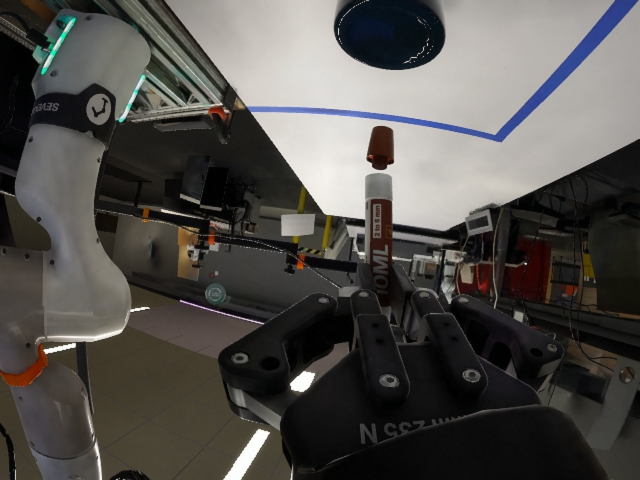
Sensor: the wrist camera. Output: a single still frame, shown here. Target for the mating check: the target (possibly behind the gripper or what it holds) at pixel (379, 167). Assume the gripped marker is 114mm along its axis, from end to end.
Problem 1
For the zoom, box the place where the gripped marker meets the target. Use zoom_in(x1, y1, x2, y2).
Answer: zoom_in(320, 120, 420, 220)
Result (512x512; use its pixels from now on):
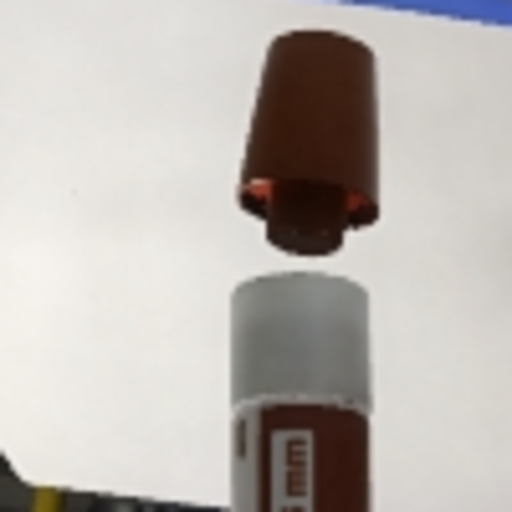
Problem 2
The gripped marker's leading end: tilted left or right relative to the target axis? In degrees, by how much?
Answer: Left, 7 degrees
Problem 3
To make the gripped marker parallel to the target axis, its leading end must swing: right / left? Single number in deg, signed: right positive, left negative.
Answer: +7
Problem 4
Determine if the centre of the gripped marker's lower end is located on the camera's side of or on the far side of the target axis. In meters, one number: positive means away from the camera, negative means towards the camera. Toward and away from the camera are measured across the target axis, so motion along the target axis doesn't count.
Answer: 0.000
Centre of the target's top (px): (303, 245)
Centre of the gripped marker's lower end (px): (299, 295)
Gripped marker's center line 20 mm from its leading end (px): (301, 447)
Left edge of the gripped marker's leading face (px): (230, 294)
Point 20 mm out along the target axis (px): (287, 394)
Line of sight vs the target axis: 70 degrees
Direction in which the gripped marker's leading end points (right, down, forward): [0.04, -0.99, 0.13]
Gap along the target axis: 0.007 m
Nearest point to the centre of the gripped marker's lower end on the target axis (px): (298, 296)
